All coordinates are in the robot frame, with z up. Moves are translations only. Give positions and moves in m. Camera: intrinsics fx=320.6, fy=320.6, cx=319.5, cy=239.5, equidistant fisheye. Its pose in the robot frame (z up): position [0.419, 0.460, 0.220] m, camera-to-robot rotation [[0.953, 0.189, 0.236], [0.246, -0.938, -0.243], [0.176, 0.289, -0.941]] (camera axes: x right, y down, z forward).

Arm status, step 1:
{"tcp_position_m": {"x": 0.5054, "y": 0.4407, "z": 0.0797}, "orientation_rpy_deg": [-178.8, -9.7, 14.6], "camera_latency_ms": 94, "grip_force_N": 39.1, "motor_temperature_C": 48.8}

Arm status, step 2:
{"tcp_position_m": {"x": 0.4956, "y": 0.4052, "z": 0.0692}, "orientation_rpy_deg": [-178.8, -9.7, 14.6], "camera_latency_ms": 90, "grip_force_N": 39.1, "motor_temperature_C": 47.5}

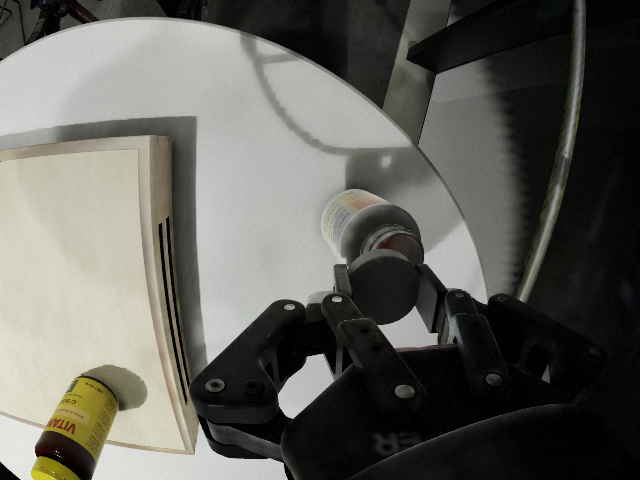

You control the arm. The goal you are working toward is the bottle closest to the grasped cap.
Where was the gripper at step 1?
{"x": 0.5054, "y": 0.4407, "z": 0.0797}
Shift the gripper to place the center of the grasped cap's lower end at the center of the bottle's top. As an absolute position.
{"x": 0.5086, "y": 0.4161, "z": 0.0575}
